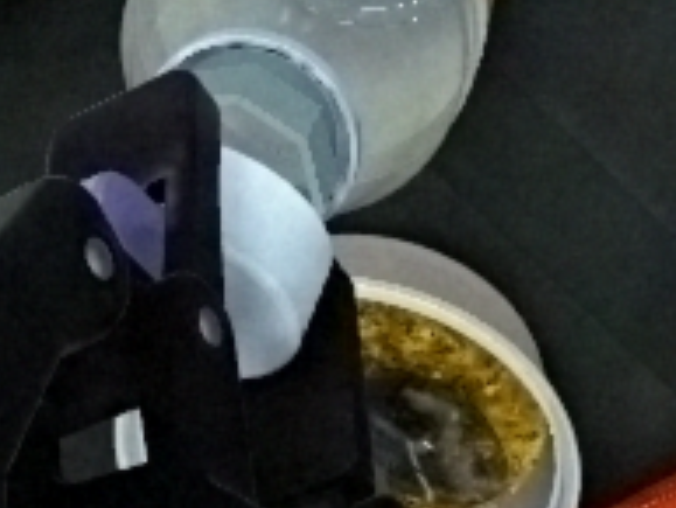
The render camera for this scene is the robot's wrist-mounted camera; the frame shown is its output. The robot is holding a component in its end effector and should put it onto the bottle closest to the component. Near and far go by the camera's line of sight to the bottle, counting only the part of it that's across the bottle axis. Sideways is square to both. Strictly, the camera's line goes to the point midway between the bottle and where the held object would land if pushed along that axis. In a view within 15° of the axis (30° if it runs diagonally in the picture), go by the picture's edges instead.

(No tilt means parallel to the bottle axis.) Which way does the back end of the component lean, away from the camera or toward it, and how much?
Away from the camera, 22 degrees.
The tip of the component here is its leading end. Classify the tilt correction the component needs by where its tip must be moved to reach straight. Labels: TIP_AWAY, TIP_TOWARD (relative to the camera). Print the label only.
TIP_AWAY
